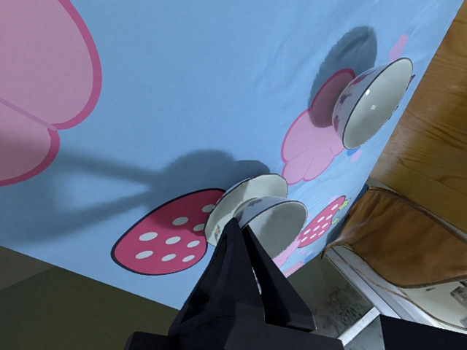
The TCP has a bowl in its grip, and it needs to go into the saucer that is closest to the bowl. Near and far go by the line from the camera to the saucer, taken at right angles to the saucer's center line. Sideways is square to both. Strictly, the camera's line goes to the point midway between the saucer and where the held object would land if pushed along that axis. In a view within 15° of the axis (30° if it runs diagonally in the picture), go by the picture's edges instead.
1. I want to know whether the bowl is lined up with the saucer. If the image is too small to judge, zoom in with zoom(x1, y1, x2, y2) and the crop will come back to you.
zoom(130, 110, 310, 290)
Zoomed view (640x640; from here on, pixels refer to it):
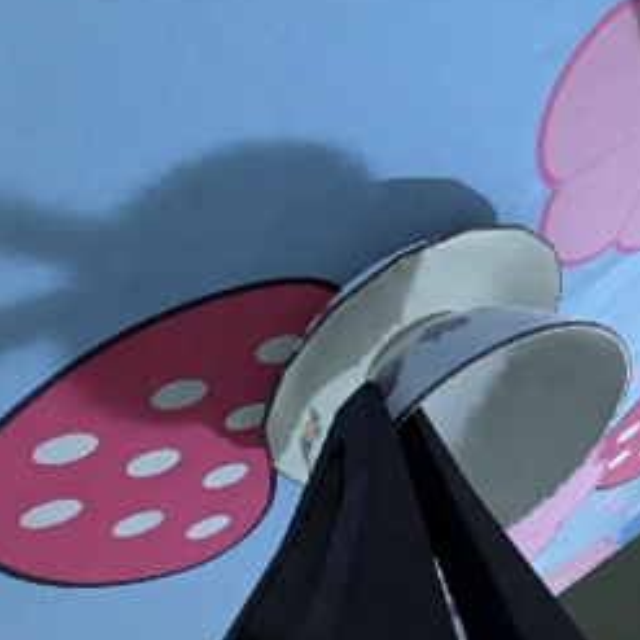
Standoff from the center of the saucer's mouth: 6 mm

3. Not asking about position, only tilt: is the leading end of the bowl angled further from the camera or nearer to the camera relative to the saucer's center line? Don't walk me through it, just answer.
Further

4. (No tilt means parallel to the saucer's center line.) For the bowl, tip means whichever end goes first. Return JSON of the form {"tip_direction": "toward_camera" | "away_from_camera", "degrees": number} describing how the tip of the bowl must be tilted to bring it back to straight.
{"tip_direction": "toward_camera", "degrees": 5}
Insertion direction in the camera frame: [-0.49, -0.57, 0.66]
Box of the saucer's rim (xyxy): [268, 233, 556, 484]
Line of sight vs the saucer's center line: 62°
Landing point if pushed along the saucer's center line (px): [412, 348]
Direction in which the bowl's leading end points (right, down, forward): [-0.44, -0.53, 0.73]

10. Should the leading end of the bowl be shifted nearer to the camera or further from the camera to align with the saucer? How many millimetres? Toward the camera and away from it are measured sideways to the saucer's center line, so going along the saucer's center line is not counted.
16 mm further

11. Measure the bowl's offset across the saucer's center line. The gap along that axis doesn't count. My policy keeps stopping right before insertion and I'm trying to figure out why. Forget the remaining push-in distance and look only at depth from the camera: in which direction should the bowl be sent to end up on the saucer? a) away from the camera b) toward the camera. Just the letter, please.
a
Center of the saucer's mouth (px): [426, 369]
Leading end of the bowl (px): [423, 362]
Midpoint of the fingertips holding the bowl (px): [373, 396]
